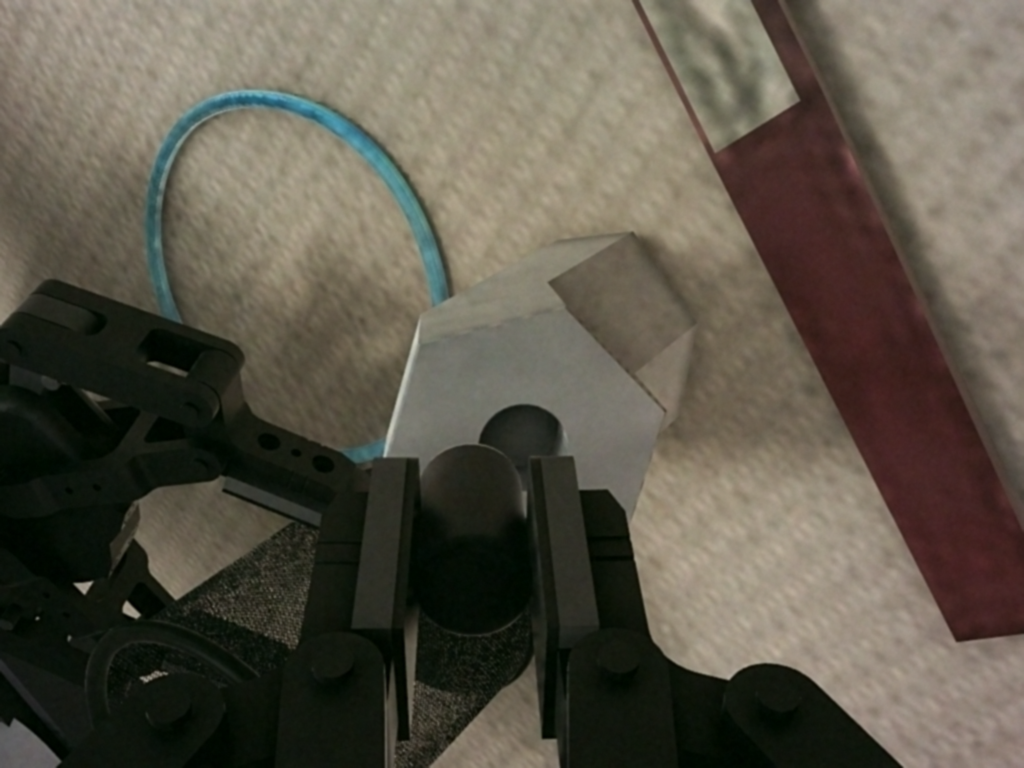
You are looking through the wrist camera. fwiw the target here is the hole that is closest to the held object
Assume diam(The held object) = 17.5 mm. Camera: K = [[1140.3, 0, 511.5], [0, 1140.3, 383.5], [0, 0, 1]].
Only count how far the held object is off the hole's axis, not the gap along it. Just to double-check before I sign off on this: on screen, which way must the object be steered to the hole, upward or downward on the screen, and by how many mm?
Downward, 3.0 mm

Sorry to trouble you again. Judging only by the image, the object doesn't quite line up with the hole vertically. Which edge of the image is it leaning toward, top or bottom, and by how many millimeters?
Top, 3.0 mm

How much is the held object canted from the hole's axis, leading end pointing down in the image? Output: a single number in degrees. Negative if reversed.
-12.6

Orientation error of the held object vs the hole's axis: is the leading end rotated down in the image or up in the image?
Up

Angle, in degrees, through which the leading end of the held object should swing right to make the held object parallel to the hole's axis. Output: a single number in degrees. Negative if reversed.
-0.5

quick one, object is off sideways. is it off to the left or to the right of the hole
to the left

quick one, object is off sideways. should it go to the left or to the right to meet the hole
to the right
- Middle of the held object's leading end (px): (470, 485)
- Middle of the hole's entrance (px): (523, 448)
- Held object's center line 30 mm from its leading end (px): (474, 585)
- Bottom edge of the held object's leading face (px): (470, 529)
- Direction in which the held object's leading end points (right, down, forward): [-0.05, -0.41, 0.91]
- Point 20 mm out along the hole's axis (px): (531, 475)
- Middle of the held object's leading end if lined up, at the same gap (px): (538, 501)
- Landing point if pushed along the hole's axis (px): (465, 434)
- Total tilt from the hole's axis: 12.6°
